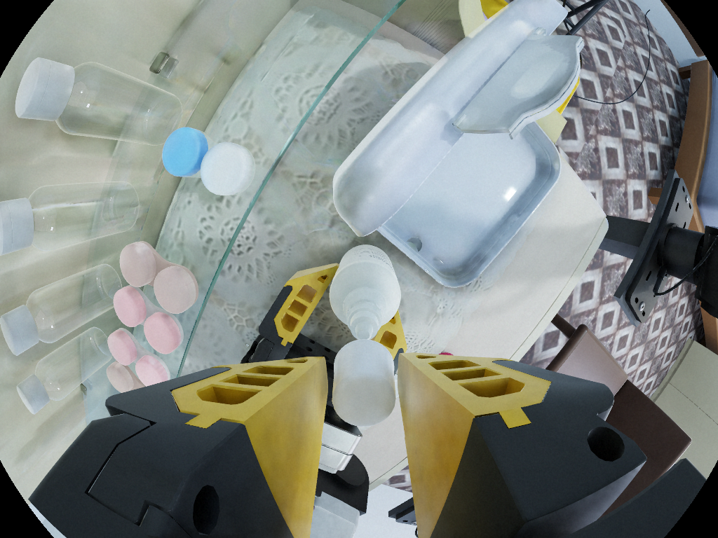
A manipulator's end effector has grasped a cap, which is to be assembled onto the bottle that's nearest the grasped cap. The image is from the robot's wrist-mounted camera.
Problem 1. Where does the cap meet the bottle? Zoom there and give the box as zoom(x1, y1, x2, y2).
zoom(300, 310, 450, 460)
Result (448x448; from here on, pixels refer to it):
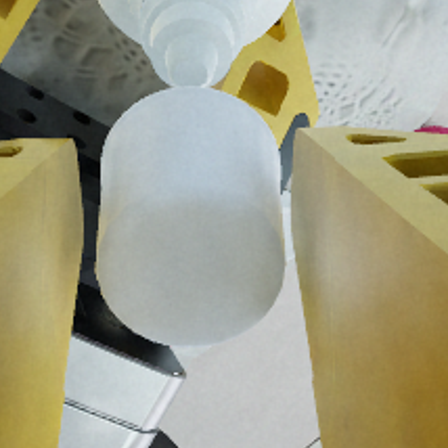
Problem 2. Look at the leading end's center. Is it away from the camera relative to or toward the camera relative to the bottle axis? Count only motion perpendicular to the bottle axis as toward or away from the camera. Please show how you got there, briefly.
Leading end at [190, 169], bottle at [190, 74]
Gap along the axis ≈ 14.3 mm
Pushed straight on, it lands at [190, 117]
Its miss has a component of 42.7 px away from the camera
Scale that way ≈ 5.68 px/mm
Offset = 42.7 / 5.68 = 7.5 mm
=> Away
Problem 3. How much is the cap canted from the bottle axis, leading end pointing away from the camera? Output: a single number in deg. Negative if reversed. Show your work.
If it were straight, the cap would be seen about 35° from end-on
It's seen about 22° from end-on
Its back end leans 35 - 22 = 13° toward the camera, so its leading end points away from the camera
=> 13
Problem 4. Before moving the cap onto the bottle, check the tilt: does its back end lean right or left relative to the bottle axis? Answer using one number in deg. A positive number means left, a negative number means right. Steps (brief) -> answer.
Leading end at [190, 169]
30 mm back along its center line: [190, 275]
If it were straight, that would be at [190, 322]
The difference has a component of 0.4 px right
At about 9.43 px/mm, that's 0.4 / 9.43 = 0.0 mm
Its back end leans asin(0.0 / 30) = 0° that way
=> 0
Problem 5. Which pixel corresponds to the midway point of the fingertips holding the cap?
[189, 189]
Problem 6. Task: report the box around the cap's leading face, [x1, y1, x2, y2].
[101, 85, 280, 247]
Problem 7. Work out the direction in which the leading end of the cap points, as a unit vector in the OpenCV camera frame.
[0.02, -0.04, 1.00]
